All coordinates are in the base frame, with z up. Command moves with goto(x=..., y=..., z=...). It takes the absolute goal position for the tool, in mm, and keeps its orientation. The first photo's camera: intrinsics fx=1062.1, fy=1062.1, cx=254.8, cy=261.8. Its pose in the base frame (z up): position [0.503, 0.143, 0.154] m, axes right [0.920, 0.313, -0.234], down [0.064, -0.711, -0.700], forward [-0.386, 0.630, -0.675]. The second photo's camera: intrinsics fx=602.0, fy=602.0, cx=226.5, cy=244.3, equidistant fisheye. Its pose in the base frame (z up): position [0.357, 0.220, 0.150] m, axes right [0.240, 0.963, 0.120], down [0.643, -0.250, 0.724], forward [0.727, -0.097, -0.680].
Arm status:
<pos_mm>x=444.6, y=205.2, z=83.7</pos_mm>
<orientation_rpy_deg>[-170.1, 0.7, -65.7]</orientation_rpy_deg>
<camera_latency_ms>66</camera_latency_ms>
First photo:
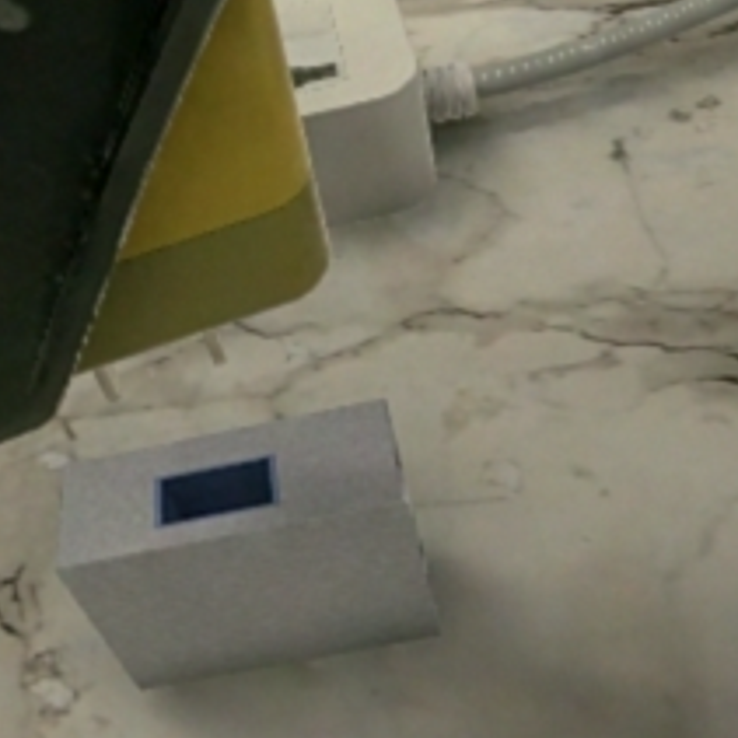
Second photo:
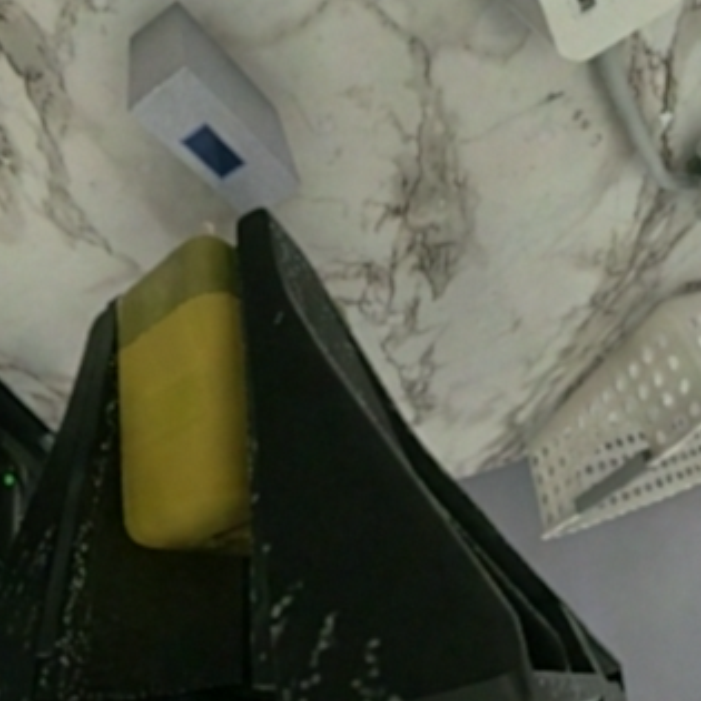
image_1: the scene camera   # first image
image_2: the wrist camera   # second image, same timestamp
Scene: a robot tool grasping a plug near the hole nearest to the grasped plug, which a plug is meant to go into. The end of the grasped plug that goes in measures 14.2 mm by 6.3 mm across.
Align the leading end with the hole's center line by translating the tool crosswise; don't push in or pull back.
goto(x=442.9, y=206.1, z=83.7)
